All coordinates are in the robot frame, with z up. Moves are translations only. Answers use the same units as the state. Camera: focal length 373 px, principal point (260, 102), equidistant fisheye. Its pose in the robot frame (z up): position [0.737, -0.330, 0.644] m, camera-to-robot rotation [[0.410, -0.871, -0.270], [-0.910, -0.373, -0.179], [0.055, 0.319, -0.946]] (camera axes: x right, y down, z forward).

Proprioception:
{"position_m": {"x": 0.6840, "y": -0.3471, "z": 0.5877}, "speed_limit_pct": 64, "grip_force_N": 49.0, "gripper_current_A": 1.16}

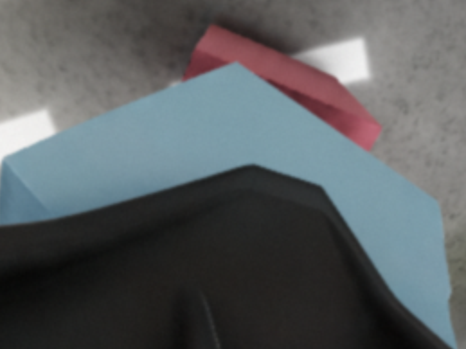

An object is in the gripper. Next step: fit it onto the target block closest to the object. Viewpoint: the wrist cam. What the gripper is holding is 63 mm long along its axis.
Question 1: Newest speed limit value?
64%
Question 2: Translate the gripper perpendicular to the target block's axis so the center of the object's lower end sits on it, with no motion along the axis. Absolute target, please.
{"x": 0.6842, "y": -0.3416, "z": 0.5877}
